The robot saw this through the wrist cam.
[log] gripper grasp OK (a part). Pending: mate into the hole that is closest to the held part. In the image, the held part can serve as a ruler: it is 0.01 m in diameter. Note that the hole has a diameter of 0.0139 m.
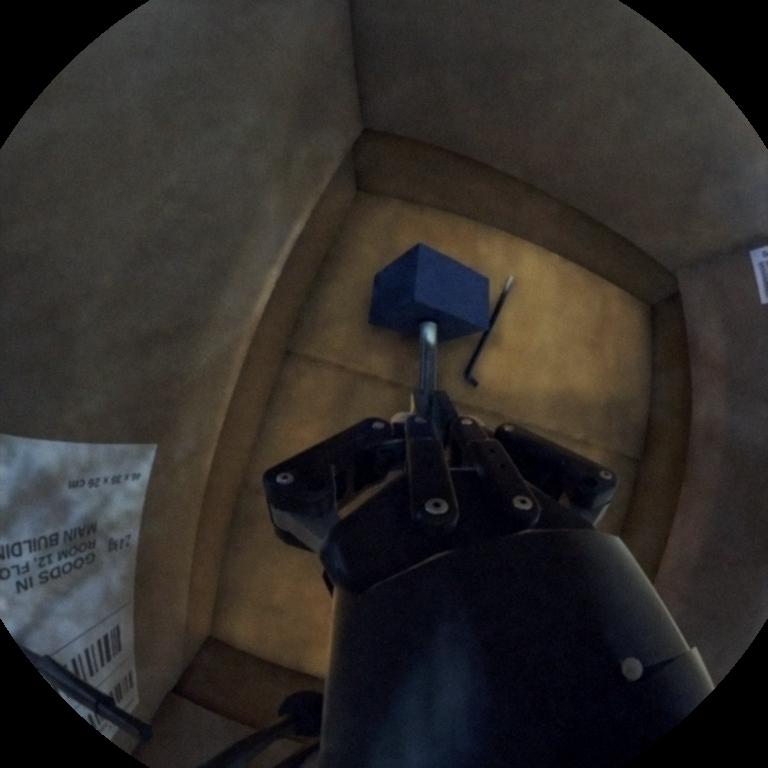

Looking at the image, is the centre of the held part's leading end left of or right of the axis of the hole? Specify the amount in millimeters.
Left, 0.1 mm
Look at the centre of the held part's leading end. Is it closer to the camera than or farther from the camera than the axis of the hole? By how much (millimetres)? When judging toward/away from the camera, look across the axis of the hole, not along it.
Farther, 1.8 mm
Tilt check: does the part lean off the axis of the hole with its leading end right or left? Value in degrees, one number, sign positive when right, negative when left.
-4
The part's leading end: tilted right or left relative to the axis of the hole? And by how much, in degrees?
Left, 4 deg
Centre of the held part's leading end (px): [428, 324]
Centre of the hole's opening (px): [428, 321]
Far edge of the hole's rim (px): [428, 325]
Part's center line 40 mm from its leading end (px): [427, 389]
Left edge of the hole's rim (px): [417, 320]
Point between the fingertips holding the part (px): [426, 405]
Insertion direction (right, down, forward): [0.11, -0.98, 0.15]
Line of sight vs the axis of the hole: 69 deg
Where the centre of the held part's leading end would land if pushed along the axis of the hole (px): [428, 322]
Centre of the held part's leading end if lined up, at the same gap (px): [428, 323]
